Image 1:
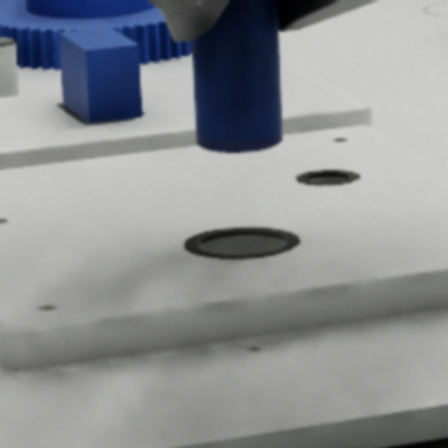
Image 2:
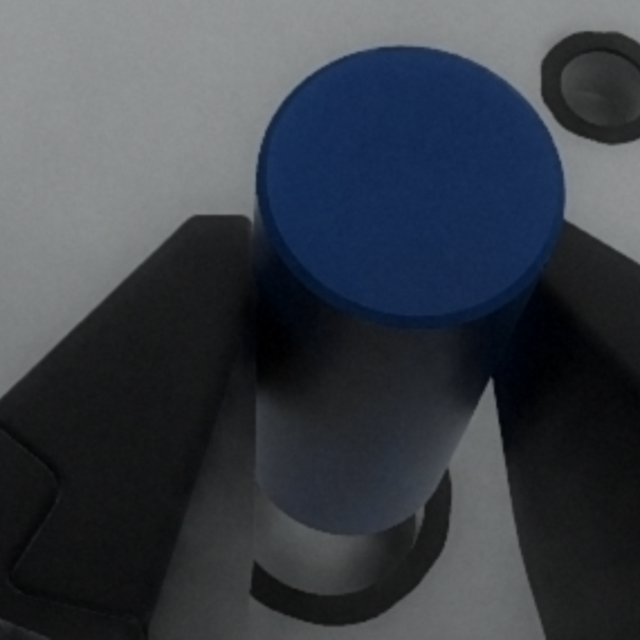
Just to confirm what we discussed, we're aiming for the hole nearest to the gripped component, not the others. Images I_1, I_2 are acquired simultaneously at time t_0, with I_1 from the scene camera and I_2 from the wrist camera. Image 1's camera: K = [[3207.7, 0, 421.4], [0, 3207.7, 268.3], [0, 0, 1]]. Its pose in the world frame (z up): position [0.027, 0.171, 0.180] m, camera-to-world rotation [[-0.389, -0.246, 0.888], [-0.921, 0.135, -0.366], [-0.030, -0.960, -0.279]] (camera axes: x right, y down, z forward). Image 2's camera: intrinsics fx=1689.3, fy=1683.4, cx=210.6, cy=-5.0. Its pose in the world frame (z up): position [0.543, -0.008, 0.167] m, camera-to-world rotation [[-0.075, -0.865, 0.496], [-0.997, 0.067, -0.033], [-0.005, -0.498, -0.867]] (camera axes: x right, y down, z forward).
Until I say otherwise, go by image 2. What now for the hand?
It's lined up and straight, so slide it straight in.
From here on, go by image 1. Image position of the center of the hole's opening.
[242, 242]
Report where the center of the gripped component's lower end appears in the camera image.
[239, 142]
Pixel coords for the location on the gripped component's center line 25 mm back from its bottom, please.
[233, 11]
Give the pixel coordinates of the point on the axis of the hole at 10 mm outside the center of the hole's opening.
[240, 191]
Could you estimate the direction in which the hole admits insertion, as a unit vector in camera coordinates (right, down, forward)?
[0.03, 0.96, 0.28]
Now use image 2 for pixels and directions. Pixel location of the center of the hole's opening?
[326, 493]
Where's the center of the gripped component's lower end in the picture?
[346, 430]
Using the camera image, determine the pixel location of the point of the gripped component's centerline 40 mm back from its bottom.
[392, 243]
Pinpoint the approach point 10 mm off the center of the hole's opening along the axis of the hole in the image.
[333, 464]
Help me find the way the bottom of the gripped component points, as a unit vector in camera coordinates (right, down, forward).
[0.00, 0.49, 0.87]
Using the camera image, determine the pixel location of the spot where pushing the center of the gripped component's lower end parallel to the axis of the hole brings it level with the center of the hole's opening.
[331, 490]
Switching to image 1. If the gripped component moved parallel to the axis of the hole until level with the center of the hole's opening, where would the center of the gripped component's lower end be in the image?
[244, 242]
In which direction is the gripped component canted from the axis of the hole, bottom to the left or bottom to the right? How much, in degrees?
0°
